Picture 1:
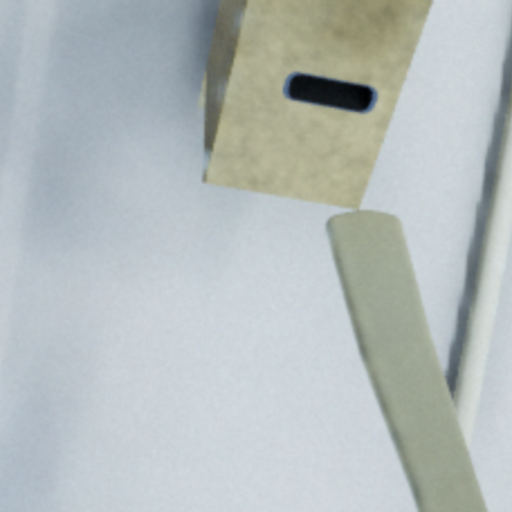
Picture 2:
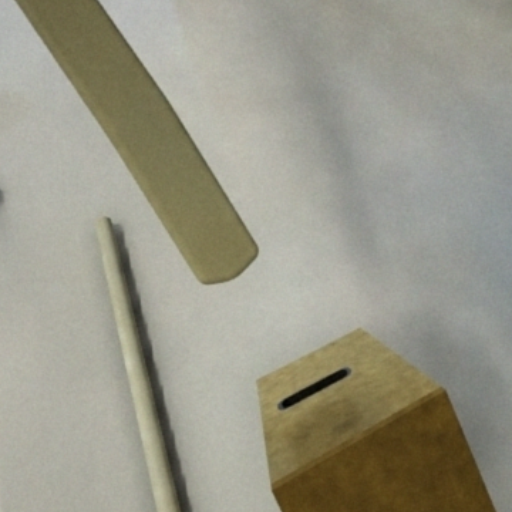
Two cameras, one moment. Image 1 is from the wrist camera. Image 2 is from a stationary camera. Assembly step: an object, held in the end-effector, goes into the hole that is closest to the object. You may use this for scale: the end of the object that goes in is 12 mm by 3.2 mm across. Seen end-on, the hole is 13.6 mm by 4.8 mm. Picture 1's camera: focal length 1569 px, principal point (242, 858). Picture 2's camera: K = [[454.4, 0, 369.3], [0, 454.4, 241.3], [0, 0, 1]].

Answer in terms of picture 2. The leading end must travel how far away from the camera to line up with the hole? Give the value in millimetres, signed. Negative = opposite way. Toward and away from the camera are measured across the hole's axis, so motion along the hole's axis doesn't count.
0.0

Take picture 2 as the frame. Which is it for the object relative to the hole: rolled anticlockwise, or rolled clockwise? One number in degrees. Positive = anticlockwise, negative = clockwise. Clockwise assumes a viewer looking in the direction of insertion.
8

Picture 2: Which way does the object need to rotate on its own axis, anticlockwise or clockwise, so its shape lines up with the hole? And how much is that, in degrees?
clockwise, 8 deg

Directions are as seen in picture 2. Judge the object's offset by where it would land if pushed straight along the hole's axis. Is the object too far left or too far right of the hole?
left

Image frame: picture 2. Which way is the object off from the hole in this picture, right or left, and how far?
Left, 4.5 mm

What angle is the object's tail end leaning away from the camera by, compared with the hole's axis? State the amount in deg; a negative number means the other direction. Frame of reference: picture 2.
-9

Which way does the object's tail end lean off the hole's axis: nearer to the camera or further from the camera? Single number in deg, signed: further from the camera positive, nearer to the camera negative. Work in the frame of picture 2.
-9

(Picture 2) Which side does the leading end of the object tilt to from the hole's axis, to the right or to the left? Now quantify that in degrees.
right, 5 deg

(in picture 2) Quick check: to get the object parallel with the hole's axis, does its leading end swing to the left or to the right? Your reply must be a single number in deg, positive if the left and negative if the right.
5
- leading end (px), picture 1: (360, 215)
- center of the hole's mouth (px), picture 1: (330, 93)
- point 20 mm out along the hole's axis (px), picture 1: (331, 184)
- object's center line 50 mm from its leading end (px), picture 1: (412, 442)
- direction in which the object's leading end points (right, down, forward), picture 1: [-0.10, -0.84, 0.53]
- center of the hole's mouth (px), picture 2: (315, 387)
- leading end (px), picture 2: (236, 276)
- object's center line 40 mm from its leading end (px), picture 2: (110, 59)
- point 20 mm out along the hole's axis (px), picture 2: (272, 293)
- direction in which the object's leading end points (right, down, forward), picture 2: [0.41, 0.87, 0.30]
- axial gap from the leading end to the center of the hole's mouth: 25.4 mm
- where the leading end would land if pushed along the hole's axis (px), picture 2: (293, 399)
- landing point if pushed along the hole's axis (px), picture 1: (357, 97)

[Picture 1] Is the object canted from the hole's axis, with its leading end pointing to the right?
no

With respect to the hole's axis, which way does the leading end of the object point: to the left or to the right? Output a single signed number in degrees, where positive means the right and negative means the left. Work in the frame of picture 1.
-7
